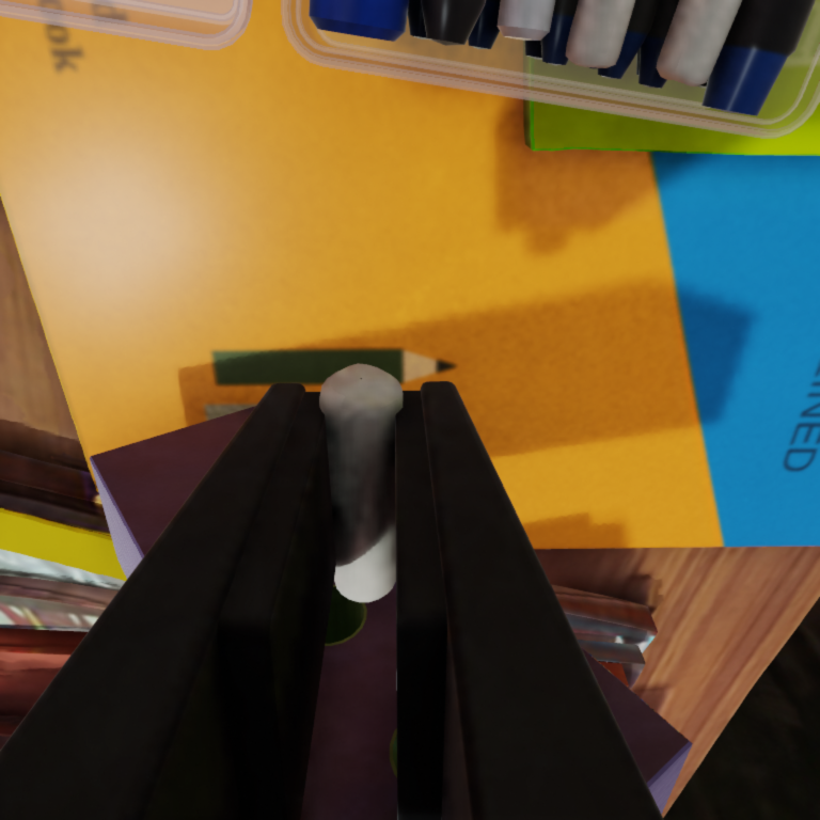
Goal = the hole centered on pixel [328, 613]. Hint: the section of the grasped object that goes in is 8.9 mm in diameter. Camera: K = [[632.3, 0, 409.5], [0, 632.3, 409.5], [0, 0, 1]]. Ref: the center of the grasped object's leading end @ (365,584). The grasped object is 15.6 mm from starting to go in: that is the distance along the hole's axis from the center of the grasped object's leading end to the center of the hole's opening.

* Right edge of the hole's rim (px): (364,611)
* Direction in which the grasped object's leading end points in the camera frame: [-0.03, 0.85, 0.53]
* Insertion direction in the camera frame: [-0.03, 0.86, 0.51]
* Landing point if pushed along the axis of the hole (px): (366,660)
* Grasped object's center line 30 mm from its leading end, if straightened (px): (363,389)
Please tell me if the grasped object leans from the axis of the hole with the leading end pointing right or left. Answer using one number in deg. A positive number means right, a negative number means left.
0.5
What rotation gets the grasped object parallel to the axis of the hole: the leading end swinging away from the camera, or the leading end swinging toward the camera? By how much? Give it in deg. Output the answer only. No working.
Toward, 1.4 degrees
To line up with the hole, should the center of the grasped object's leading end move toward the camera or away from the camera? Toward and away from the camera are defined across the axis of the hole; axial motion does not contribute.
Away
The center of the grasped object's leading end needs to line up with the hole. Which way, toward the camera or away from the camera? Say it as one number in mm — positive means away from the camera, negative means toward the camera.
9.3
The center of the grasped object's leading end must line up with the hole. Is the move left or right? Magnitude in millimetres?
Left, 5.6 mm
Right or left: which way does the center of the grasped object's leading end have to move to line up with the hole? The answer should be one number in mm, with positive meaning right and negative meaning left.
-5.6
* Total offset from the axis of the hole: 10.8 mm
